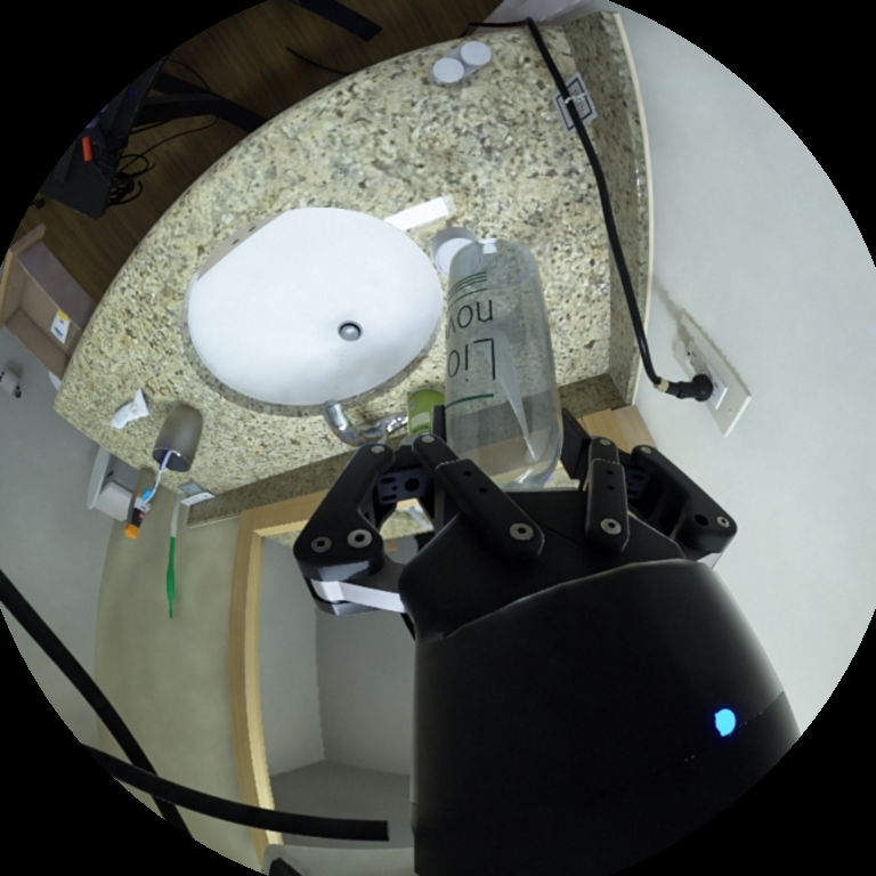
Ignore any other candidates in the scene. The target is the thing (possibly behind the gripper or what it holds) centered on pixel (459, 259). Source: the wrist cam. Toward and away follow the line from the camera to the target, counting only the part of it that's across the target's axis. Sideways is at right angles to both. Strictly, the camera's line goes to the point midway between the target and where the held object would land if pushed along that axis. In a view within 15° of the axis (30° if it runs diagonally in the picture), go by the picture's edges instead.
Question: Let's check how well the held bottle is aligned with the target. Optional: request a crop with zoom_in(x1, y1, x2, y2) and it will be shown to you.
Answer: zoom_in(320, 160, 640, 480)
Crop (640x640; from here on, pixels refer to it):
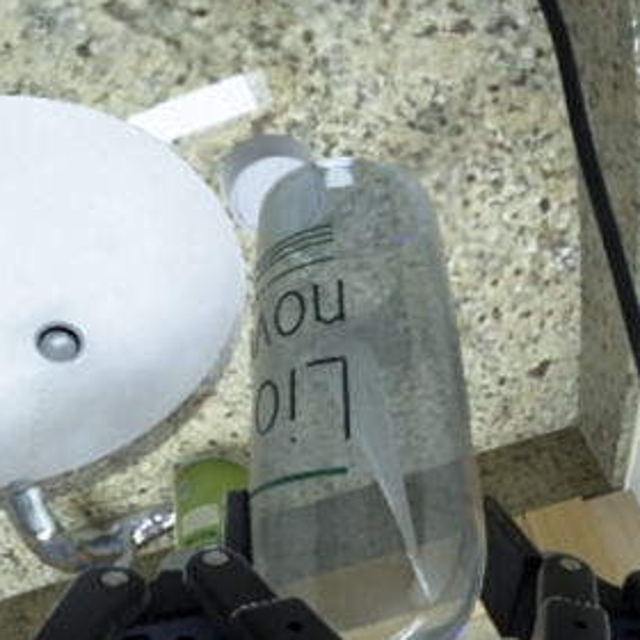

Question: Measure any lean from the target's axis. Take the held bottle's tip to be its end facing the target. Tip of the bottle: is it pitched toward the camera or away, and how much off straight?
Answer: Toward, 19°

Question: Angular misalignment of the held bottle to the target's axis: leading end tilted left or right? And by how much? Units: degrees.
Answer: 16 degrees right

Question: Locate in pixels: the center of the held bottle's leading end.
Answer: (346, 213)

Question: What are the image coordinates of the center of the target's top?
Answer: (278, 199)

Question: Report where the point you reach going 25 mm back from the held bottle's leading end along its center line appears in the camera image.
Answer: (352, 275)

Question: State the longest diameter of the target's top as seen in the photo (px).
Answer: 98

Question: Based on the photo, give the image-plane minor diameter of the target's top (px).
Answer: 84

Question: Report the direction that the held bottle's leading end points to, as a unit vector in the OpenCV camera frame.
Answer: [0.02, -0.98, 0.19]

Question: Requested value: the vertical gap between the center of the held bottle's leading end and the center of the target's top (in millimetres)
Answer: 21.5

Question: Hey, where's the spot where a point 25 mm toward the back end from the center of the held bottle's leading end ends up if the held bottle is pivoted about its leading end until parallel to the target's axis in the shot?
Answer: (366, 250)

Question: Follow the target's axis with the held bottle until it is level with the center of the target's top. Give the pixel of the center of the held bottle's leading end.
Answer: (332, 188)
